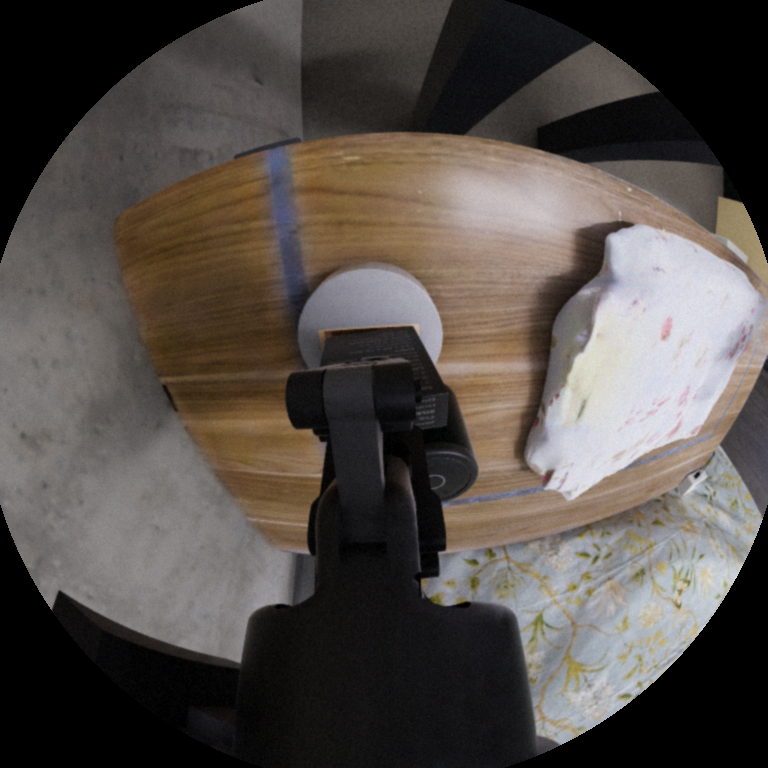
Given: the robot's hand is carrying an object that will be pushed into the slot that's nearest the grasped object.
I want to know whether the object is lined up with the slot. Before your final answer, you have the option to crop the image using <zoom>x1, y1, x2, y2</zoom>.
<zoom>270, 240, 440, 410</zoom>
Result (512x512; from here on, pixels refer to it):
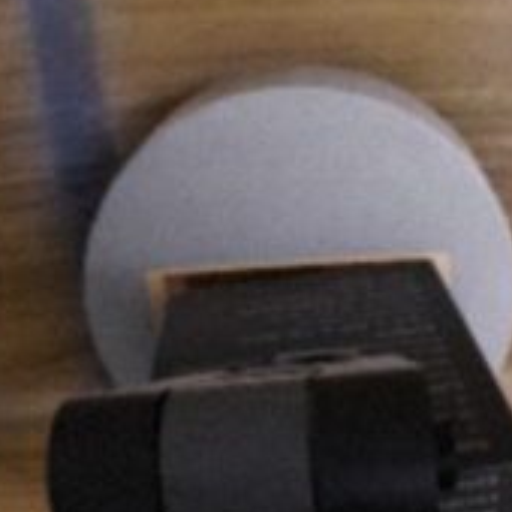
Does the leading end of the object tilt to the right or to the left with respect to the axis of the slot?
Left
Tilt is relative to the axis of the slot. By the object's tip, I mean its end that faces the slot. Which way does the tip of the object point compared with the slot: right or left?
Left
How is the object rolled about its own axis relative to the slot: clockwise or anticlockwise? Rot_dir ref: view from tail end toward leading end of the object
Anticlockwise
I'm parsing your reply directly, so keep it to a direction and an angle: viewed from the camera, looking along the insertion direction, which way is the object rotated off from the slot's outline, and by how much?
counterclockwise 2°
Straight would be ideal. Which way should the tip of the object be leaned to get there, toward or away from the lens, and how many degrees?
Toward the lens, 3°
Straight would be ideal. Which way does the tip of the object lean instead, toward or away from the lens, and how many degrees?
Away from the lens, 3°
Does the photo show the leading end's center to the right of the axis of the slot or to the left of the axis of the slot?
Right
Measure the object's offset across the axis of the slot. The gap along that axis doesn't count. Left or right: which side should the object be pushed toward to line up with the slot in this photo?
left
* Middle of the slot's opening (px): (299, 306)
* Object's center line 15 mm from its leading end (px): (308, 340)
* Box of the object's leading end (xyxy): [166, 260, 436, 370]
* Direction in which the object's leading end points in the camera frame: [-0.10, -0.54, 0.84]
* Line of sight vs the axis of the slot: 26°
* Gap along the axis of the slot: 5.2 mm
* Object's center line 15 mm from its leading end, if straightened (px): (302, 342)
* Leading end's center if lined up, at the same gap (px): (298, 315)
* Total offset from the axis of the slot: 1.7 mm
